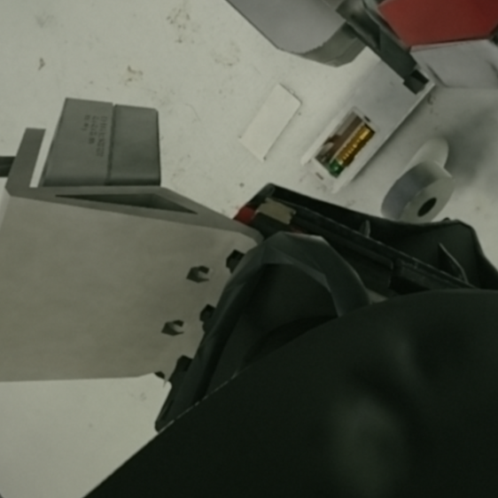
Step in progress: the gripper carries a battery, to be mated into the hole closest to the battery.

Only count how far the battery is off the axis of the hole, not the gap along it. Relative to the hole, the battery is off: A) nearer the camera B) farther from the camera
B
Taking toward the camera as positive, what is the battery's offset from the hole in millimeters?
-9.0 mm
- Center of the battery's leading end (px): (440, 221)
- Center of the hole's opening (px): (427, 207)
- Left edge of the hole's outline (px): (418, 216)
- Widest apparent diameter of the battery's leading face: 17 px
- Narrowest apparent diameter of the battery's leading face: 5 px
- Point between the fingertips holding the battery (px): (443, 229)
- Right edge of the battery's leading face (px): (446, 215)
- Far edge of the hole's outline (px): (430, 210)
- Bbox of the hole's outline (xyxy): [417, 197, 436, 216]
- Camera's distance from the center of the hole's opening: 21.8 cm
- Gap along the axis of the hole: 8.4 mm
